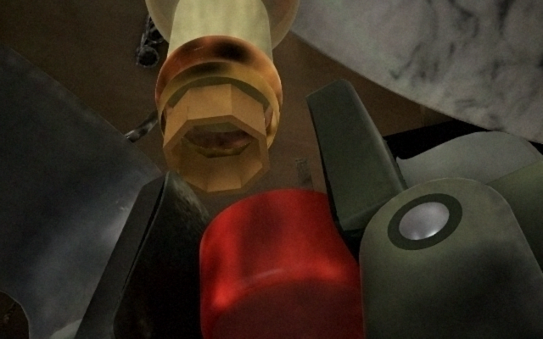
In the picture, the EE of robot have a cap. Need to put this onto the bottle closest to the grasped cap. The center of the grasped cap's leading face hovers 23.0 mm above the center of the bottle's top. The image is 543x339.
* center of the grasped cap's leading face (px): (284, 248)
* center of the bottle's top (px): (217, 158)
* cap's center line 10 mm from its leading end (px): (293, 307)
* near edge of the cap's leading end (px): (284, 187)
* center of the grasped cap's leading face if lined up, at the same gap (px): (217, 257)
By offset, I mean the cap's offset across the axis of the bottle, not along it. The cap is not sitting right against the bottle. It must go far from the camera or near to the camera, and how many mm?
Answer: Far from the camera, by 1 mm.
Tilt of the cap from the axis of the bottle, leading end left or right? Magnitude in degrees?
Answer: 2° left
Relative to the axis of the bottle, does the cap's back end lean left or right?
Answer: right
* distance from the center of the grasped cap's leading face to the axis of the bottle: 10 mm
